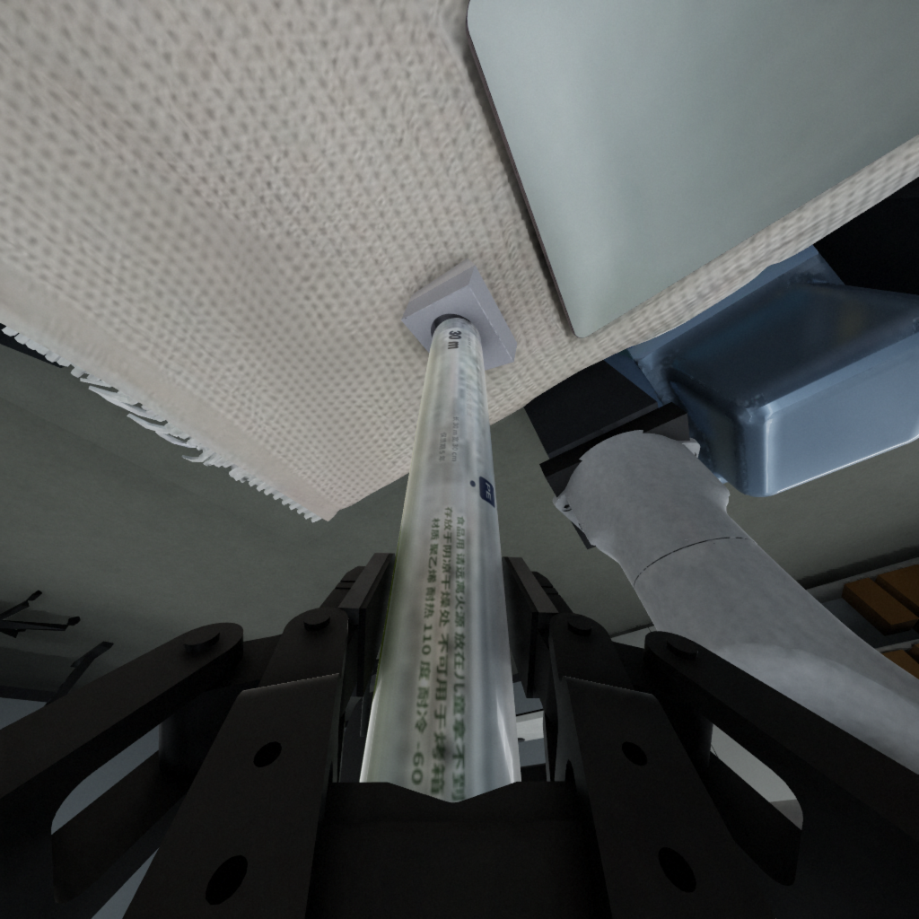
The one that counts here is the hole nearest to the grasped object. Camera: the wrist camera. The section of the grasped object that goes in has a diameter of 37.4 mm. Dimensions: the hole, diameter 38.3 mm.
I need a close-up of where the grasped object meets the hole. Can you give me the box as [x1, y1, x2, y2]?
[370, 300, 570, 500]
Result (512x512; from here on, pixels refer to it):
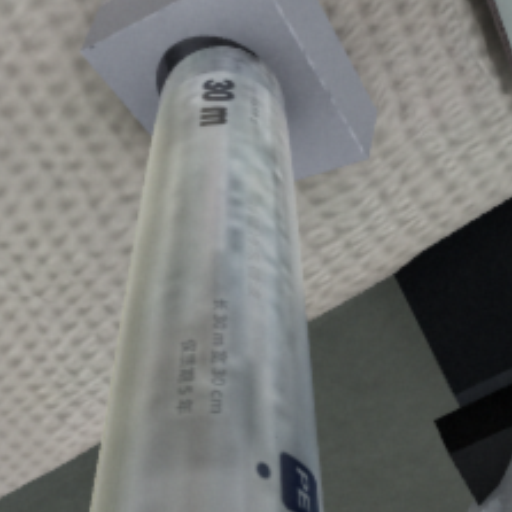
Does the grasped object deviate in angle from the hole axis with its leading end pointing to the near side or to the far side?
far side
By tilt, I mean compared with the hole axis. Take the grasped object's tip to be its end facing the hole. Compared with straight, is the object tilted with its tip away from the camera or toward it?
It's tilted with its tip away from the camera.
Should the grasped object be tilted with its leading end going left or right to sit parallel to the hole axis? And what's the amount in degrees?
right, 7°
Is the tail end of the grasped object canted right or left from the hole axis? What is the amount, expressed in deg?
right, 7°
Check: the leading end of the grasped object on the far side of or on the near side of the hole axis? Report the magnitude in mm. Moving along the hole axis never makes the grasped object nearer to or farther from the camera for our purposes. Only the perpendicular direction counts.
near side, 0.8 mm
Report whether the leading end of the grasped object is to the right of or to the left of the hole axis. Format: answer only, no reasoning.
right
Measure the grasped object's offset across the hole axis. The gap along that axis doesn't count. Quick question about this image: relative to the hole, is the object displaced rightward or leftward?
It's displaced rightward.
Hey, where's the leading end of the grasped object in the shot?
[222, 108]
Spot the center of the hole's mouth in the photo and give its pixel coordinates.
[217, 93]
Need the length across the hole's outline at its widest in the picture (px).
129 px
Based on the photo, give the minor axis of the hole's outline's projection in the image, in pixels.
100 px
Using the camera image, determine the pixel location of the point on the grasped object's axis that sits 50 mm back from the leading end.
[218, 202]
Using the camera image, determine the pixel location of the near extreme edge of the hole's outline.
[233, 41]
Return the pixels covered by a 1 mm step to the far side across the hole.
2.6
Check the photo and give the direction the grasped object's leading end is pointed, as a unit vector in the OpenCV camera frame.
[0.01, -0.75, 0.66]
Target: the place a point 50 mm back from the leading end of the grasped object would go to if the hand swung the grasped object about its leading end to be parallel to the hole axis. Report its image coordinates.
[180, 239]
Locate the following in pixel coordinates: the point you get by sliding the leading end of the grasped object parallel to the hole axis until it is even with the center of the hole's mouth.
[226, 94]
